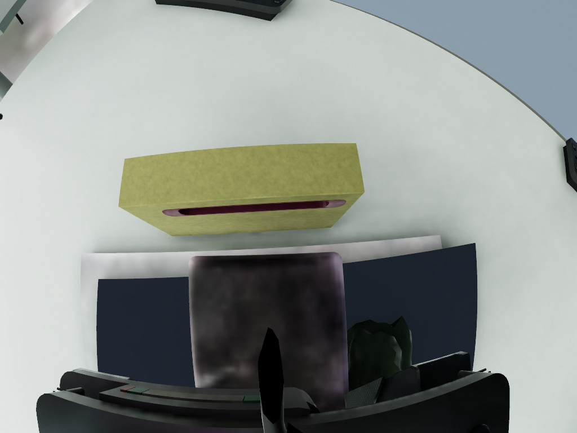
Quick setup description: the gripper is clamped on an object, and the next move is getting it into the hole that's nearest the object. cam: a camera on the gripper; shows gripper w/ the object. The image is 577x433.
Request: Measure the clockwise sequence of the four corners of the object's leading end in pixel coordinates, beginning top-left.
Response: (189, 255), (340, 250), (336, 252), (193, 257)

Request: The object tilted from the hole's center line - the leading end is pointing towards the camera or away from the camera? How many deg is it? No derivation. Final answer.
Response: 0°

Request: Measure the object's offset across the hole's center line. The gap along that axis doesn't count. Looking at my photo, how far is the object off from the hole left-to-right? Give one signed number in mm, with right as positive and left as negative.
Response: +4.9 mm

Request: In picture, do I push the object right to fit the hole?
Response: No

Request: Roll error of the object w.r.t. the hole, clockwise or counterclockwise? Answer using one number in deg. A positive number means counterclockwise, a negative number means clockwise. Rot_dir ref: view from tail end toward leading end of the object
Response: -2

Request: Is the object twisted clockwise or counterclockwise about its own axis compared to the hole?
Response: clockwise

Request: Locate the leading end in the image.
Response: (264, 254)

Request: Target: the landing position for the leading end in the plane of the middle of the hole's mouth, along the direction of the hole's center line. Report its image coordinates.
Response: (262, 207)

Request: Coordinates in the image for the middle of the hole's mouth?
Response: (252, 208)

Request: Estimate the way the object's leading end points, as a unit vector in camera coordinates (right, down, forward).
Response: [-0.05, -0.97, 0.25]
